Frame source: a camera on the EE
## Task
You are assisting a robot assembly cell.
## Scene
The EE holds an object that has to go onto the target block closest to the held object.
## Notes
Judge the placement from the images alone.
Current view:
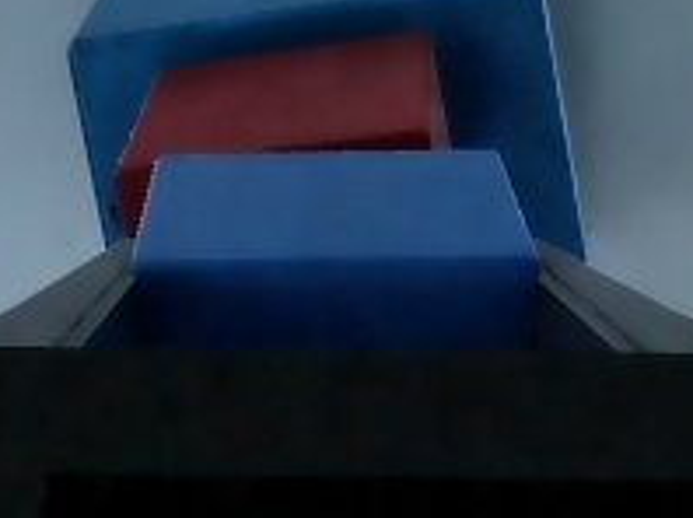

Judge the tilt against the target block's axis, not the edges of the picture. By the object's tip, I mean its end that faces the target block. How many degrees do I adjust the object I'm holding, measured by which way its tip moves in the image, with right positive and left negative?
4°
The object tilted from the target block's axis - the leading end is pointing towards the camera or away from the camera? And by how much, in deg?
Away, 7°
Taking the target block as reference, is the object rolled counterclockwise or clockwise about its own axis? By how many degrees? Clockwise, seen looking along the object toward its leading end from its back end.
Clockwise, 9°
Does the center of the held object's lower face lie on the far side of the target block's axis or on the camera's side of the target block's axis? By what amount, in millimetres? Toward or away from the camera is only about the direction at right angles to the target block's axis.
Camera's side, 2.8 mm
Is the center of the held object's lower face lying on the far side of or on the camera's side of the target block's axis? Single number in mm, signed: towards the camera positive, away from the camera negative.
2.8
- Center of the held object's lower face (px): (330, 317)
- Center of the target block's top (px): (298, 309)
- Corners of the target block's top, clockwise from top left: (109, 171), (429, 127), (487, 448), (172, 484)
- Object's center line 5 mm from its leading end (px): (330, 339)
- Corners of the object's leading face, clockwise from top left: (154, 152), (498, 146), (506, 483), (163, 487)
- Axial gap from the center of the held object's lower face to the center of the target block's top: 6.0 mm
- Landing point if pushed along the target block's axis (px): (334, 286)
